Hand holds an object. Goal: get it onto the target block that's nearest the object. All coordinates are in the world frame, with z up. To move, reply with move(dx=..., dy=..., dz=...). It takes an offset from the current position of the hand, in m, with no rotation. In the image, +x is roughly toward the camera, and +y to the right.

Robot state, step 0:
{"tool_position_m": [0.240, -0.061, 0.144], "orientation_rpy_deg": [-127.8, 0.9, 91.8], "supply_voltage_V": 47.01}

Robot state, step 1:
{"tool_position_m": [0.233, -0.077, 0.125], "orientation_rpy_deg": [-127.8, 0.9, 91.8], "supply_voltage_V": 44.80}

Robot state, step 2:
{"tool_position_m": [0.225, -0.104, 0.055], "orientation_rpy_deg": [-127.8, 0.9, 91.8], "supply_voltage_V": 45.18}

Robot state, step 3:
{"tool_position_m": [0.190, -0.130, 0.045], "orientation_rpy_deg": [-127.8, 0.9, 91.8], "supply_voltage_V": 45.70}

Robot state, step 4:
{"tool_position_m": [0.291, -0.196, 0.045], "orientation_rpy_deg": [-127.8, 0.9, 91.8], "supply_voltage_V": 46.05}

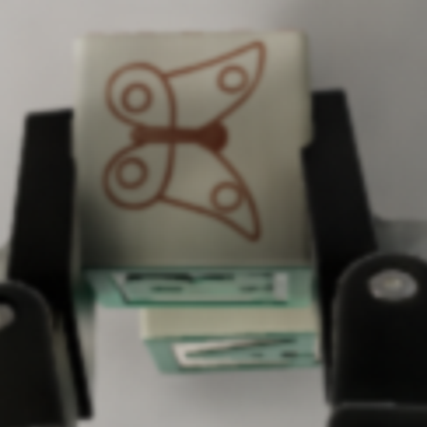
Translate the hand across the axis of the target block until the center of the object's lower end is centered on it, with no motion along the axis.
move(dx=0.004, dy=0.005, dz=0.000)
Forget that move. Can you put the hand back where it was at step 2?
move(dx=-0.066, dy=0.092, dz=0.010)
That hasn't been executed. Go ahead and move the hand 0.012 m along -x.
move(dx=-0.012, dy=0.000, dz=0.000)
